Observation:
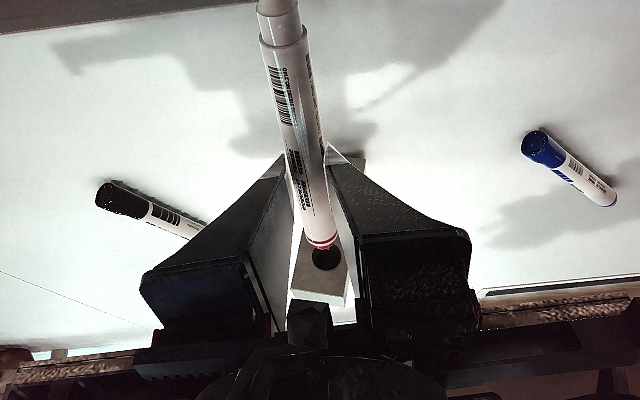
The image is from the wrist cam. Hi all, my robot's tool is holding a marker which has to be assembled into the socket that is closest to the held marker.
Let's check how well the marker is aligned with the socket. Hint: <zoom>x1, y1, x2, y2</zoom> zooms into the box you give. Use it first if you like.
<zoom>250, 160, 380, 290</zoom>
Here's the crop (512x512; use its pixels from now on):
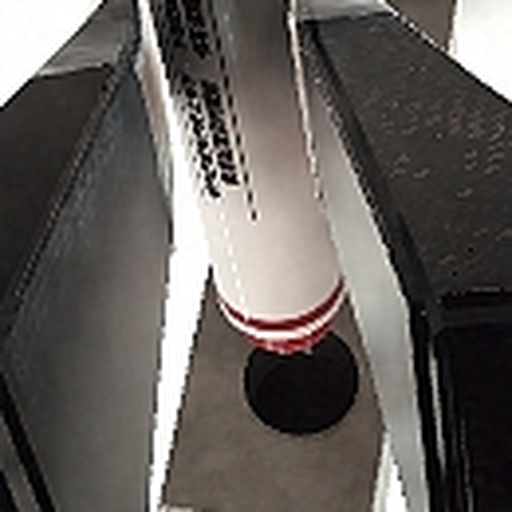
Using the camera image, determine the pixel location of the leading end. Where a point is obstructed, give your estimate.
[286, 313]
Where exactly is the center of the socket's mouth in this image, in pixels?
[301, 378]
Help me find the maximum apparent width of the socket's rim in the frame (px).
116 px
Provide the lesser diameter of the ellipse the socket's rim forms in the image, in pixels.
110 px
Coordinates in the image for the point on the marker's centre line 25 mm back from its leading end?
[262, 193]
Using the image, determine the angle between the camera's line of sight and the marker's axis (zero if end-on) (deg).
33 degrees
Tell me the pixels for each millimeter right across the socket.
7.1
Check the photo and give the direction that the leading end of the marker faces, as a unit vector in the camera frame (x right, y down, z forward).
[0.11, 0.61, 0.79]
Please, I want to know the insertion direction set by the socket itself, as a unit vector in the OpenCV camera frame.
[0.08, 0.41, 0.91]
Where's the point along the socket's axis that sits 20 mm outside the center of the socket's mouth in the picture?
[290, 332]
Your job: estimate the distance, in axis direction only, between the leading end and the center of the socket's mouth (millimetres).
34.6 mm
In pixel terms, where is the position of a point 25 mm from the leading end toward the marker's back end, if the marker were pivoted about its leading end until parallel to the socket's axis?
[269, 238]
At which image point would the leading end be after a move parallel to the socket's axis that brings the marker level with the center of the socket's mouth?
[306, 396]
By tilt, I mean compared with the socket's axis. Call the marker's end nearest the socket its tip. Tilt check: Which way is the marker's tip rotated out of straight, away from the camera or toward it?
The tip is rotated 13° toward the camera.
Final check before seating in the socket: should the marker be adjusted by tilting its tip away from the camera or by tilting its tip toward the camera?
It should be adjusted by tilting its tip 13° away from the camera.
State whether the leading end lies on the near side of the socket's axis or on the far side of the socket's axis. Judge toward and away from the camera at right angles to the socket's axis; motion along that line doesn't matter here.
Near side
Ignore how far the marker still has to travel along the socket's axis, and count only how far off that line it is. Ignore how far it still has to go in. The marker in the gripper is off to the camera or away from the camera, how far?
To the camera, 2.6 mm.
